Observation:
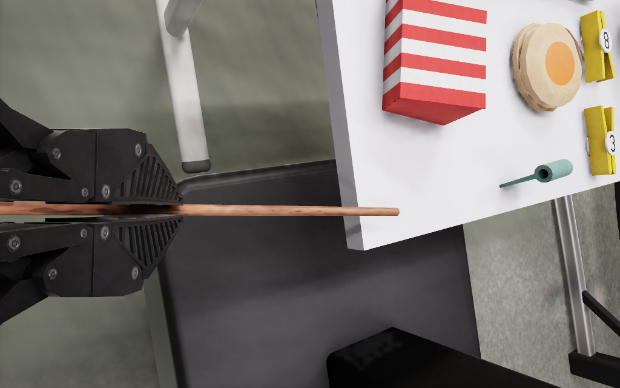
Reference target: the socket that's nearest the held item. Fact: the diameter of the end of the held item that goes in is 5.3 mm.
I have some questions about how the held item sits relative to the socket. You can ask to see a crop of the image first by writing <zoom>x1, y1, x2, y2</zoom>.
<zoom>320, 90, 570, 340</zoom>
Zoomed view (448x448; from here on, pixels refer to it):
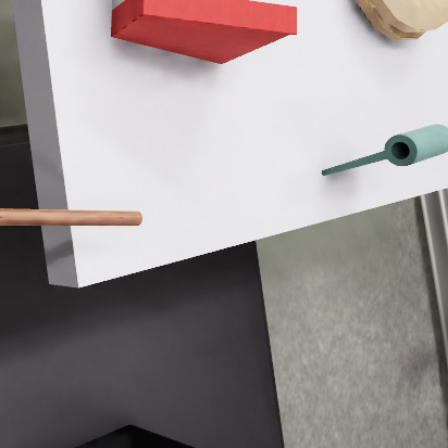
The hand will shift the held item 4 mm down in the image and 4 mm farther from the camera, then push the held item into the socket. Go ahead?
Not yet. That move goes the wrong way. Swing the held item's back end 15.3° down in the image and 11.8° closer to the camera, pivoting on its leading end. Move the held item 4 mm down in the image and 4 mm closer to the camera. Then push it straight in.
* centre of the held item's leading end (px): (139, 218)
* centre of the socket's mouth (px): (400, 150)
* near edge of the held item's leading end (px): (143, 216)
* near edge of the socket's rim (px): (409, 148)
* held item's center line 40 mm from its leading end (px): (30, 217)
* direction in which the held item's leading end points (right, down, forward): [0.96, 0.02, 0.27]
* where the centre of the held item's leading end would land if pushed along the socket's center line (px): (387, 144)
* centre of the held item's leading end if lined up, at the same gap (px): (151, 227)
